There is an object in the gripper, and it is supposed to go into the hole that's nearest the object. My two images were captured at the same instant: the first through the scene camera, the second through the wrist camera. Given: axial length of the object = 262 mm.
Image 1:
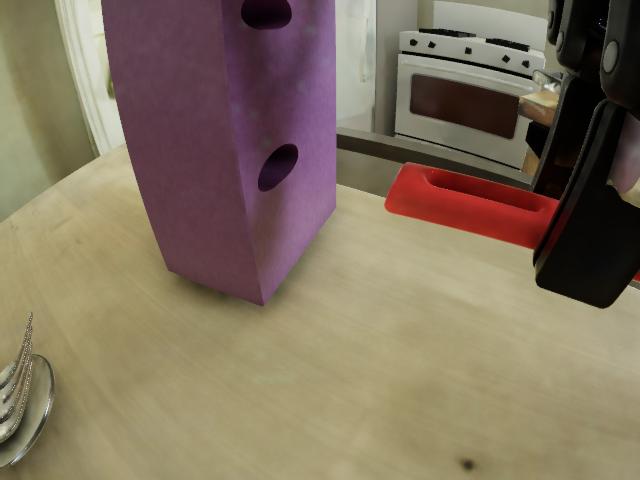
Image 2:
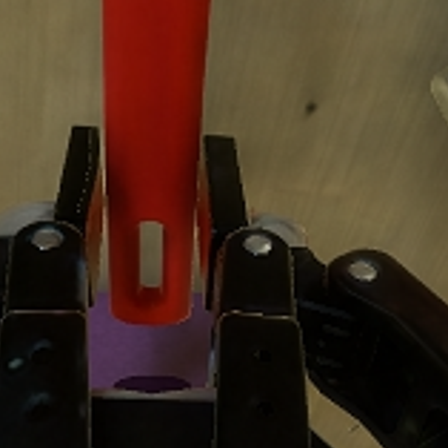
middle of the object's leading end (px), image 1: (393, 183)
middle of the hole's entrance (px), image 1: (279, 165)
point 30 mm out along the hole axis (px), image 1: (385, 181)
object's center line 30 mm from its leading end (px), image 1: (512, 212)
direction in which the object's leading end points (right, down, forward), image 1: [-0.90, -0.25, 0.36]
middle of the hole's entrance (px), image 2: (151, 389)
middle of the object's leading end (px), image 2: (150, 317)
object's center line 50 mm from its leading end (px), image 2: (154, 167)
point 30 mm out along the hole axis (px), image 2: (147, 321)
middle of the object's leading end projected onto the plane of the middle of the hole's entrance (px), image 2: (154, 391)
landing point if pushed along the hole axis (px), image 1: (278, 164)
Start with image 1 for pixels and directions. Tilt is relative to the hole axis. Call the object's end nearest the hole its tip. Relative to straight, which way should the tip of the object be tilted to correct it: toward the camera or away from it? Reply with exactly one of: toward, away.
toward
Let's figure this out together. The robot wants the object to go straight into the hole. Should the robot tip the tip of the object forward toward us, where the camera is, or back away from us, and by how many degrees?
Forward toward us, 3 degrees.
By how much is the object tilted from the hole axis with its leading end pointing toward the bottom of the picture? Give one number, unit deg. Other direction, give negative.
-2
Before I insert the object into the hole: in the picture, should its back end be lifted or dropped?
Lifted
